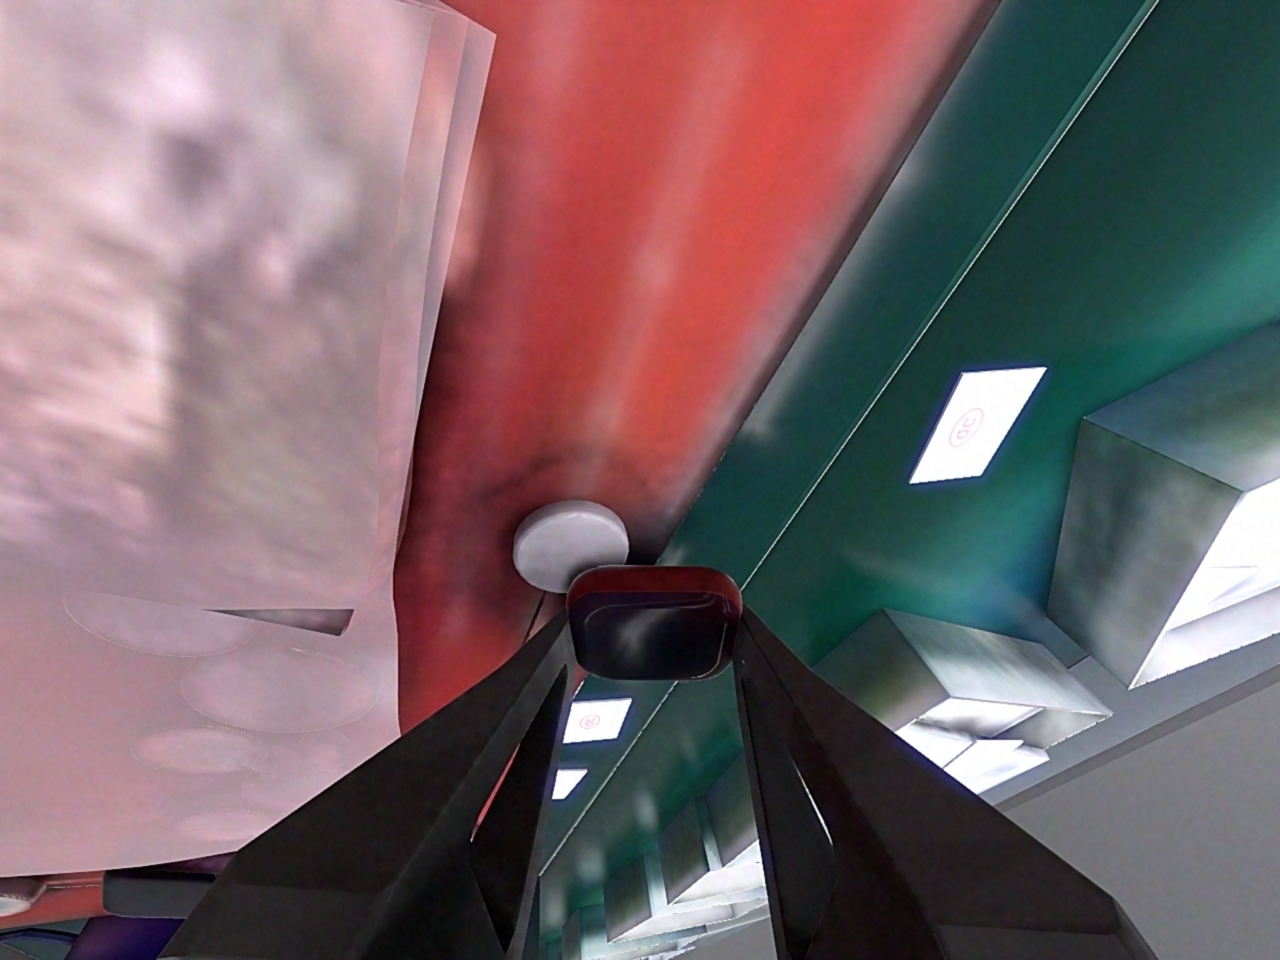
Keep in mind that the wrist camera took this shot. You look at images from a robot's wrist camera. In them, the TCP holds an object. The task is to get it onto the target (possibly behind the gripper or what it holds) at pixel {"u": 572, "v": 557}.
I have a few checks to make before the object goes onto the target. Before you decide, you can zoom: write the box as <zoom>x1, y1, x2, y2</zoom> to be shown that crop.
<zoom>450, 390, 880, 820</zoom>
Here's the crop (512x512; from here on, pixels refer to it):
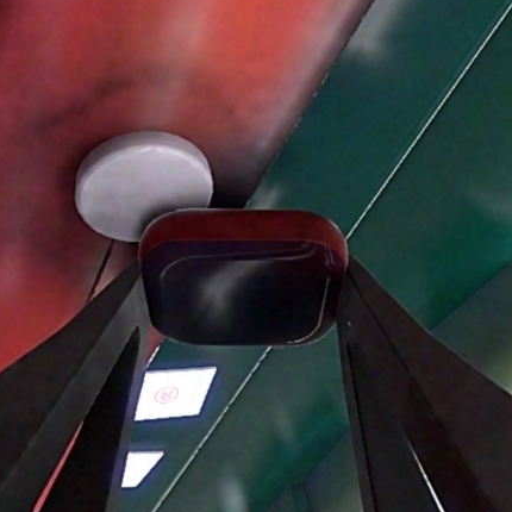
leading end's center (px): (242, 258)
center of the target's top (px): (146, 199)
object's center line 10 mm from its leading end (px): (242, 297)
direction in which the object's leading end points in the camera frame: [0.02, -0.58, 0.81]
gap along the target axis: 7 mm
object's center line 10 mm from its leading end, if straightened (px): (251, 296)
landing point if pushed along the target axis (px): (236, 233)

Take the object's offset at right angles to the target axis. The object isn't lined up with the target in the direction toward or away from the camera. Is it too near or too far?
Too far

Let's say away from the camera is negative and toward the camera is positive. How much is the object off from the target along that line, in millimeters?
-17 mm

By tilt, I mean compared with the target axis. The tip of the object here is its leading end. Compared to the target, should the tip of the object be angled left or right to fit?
Left.

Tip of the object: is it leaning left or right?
Right.

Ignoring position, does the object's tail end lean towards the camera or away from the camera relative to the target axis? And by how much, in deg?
2 deg towards

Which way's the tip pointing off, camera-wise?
Away from the camera.
